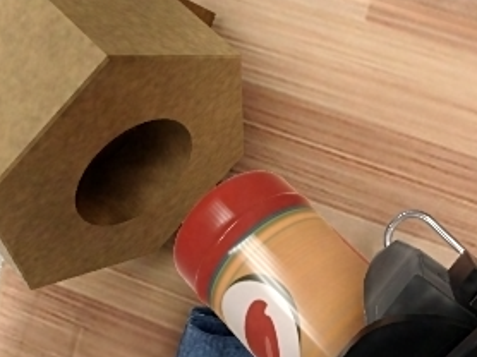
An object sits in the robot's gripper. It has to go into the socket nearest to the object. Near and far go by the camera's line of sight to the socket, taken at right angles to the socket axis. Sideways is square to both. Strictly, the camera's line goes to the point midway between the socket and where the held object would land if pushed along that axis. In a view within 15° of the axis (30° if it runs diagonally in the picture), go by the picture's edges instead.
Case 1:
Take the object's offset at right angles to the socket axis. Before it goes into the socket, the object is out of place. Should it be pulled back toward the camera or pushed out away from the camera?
Pushed out
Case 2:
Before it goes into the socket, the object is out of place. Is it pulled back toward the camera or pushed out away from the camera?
Pulled back
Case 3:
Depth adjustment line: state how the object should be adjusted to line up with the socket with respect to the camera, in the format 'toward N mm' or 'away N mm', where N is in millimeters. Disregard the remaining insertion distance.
away 9.5 mm
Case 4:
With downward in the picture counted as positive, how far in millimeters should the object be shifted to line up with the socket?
+7.9 mm
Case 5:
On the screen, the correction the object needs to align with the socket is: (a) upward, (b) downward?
(b) downward
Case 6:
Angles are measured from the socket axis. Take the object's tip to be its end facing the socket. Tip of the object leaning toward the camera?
No
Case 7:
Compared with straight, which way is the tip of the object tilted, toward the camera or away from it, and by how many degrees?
Away from the camera, 5°
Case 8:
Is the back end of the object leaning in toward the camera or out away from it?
toward
